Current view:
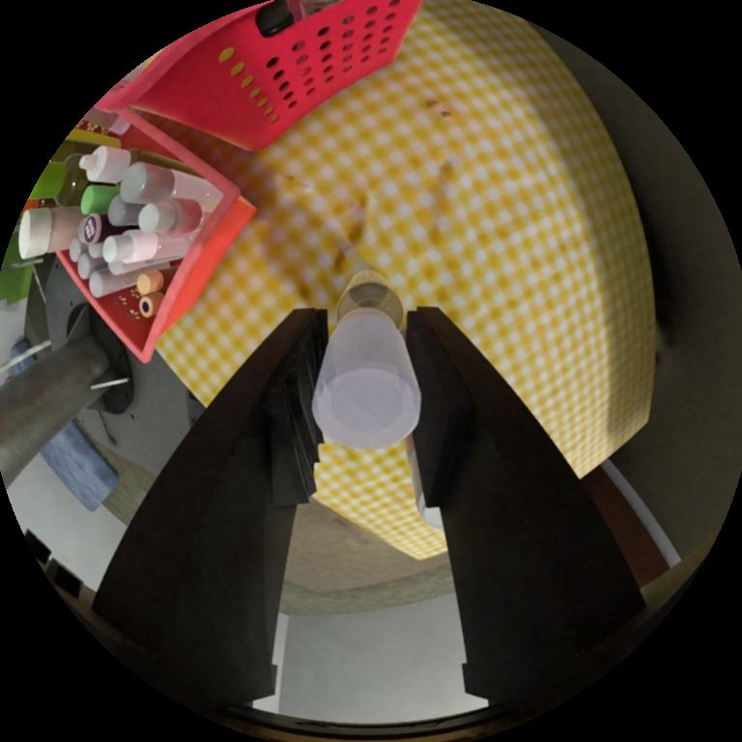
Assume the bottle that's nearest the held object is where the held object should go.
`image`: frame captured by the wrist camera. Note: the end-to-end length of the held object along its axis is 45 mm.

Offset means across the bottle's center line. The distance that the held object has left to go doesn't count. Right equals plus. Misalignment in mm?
-2.2 mm
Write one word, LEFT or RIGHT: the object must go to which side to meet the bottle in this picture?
RIGHT
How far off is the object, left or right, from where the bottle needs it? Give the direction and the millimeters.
2.2 mm left
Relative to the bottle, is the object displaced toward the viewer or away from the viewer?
Away from the viewer
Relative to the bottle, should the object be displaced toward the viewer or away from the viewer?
Toward the viewer
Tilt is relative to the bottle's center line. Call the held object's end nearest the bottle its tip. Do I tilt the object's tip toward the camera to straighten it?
No.
